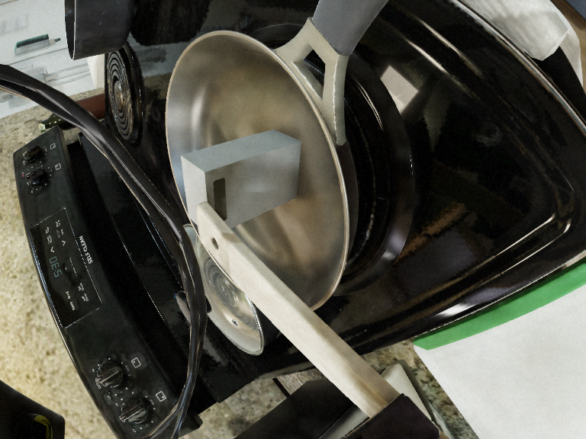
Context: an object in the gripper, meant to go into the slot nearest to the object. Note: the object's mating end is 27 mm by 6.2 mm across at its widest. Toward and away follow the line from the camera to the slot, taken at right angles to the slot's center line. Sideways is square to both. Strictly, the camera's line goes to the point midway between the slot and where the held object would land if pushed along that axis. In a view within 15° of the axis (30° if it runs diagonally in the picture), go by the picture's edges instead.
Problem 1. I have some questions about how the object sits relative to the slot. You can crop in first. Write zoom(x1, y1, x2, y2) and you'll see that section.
zoom(110, 150, 320, 360)
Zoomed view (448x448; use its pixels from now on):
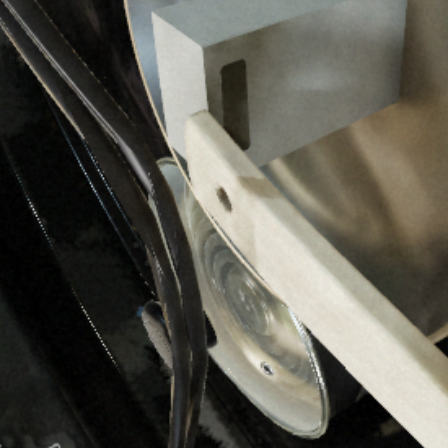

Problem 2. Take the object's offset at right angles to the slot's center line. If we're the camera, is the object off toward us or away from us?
toward us

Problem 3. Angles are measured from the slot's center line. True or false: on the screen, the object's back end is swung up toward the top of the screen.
False

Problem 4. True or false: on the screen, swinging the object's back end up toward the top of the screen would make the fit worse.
False
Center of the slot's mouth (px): [235, 109]
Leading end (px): [194, 146]
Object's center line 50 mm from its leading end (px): [303, 272]
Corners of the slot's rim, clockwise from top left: [219, 67], [245, 57], [250, 147], [227, 158]
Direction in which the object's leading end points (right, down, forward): [-0.65, -0.54, 0.53]
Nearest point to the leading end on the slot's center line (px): [238, 111]
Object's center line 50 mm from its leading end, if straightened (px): [315, 253]
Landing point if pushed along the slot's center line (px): [191, 143]
